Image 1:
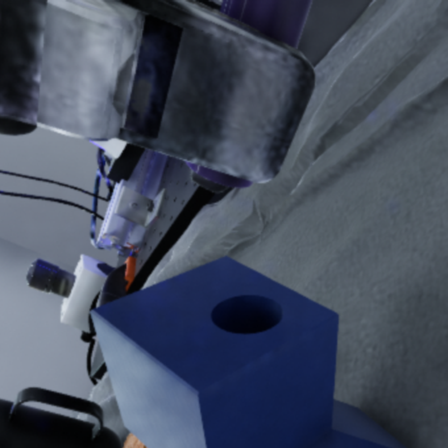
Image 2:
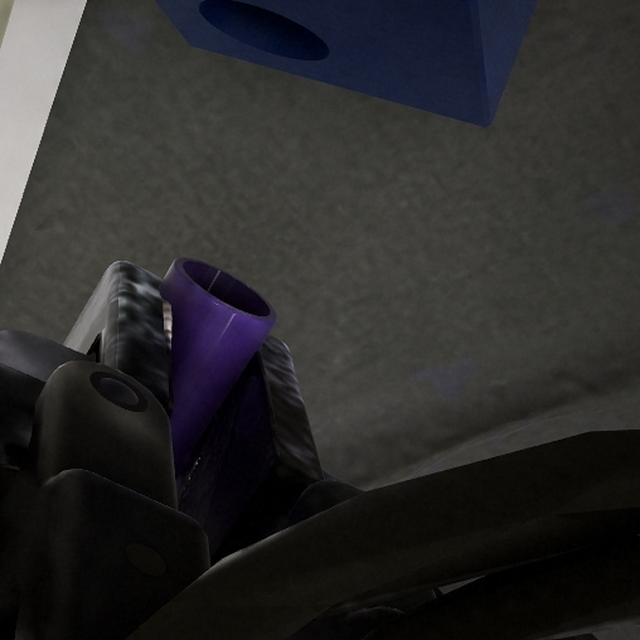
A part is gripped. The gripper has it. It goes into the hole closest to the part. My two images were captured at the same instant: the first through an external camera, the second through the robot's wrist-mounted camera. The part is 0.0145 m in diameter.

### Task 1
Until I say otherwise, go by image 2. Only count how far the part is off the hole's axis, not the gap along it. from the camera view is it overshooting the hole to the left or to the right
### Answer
to the right
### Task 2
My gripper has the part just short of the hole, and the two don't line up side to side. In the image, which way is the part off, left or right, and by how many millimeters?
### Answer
Right, 6.8 mm
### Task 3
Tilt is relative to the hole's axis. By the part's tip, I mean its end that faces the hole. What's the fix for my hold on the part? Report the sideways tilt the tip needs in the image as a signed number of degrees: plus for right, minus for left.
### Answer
-9°
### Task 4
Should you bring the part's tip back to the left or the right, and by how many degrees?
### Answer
The left, 9°
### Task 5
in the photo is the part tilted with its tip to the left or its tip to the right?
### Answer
right
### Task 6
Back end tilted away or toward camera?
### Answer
away
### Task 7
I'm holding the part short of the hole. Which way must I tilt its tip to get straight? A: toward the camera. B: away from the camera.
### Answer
B
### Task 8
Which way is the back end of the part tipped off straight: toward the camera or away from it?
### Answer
The back end is tipped away from the camera.
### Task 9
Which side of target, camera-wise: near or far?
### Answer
Near.
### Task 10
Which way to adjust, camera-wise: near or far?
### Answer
Far.
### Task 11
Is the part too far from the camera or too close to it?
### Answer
Too close to the camera, by 1.5 mm.
